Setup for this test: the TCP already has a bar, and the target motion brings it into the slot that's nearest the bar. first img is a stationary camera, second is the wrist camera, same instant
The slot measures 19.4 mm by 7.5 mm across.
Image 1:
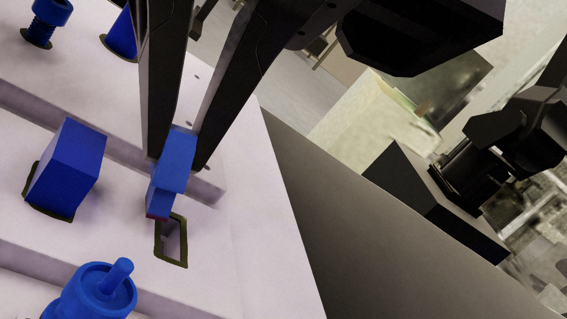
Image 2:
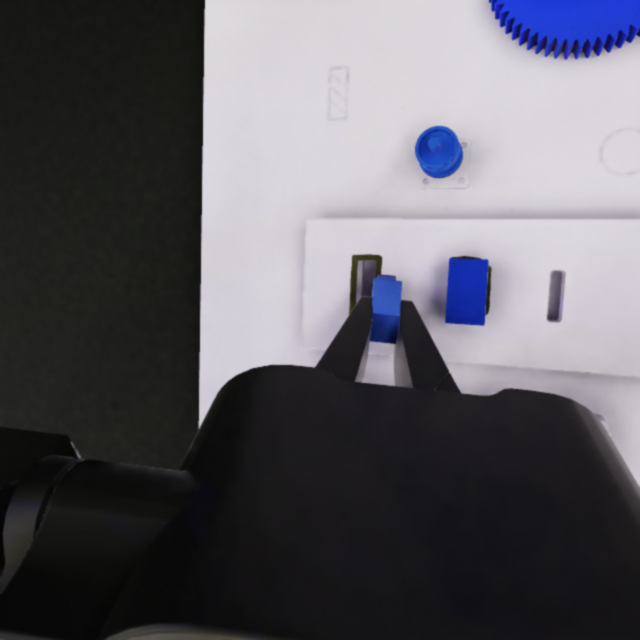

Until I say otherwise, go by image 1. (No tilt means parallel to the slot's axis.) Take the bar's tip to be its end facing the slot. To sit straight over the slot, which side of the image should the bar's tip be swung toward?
Left
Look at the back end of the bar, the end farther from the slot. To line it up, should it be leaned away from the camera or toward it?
Toward it
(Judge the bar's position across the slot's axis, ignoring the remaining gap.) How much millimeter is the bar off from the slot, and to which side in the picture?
9 mm to the left
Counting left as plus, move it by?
-9 mm
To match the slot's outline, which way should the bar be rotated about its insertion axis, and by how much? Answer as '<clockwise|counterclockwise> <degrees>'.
counterclockwise 5
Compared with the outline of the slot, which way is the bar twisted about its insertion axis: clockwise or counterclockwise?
It's twisted clockwise.
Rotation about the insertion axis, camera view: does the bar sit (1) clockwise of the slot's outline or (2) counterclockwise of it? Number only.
1
